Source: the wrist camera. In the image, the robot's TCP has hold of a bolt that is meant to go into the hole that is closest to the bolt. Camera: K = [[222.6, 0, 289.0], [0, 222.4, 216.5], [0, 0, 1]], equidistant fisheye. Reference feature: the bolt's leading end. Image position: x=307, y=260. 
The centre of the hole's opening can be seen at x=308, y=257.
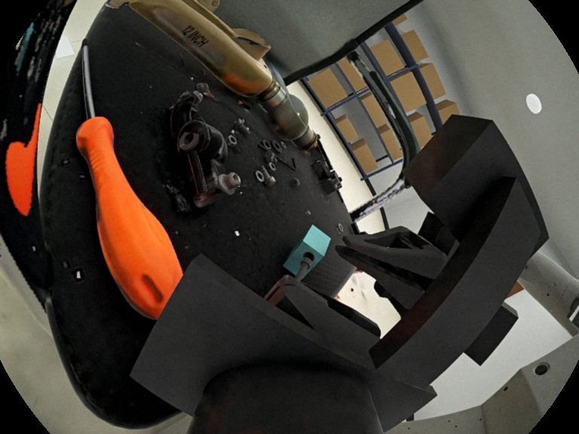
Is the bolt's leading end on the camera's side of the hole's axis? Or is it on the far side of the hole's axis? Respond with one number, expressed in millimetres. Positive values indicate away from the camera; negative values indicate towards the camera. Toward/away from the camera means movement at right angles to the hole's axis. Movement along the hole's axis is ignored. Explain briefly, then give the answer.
Leading end at x=307, y=260, hole at x=308, y=257
Gap along the axis ≈ 8.1 mm
Pushed straight in, it lands at x=310, y=255
Its miss has a component of 2.0 px towards the camera
Scale that way ≈ 1.0 px/mm
Offset = 2.0 / 1.0 = 2.0 mm
So: -2.0
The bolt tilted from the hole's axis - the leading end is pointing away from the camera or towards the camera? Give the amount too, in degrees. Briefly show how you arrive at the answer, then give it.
If it were straight, the bolt would be seen about 37° from end-on
It's seen about 49° from end-on
Its tail end leans 49 - 37 = 12° away from the camera, so its leading end points towards the camera
So: Towards, 12°
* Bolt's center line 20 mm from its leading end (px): x=297, y=279
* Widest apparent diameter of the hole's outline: 11 px
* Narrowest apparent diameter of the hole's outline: 9 px
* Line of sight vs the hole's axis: 36°
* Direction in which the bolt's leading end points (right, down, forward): [0.41, -0.53, 0.74]
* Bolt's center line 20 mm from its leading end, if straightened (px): x=299, y=276
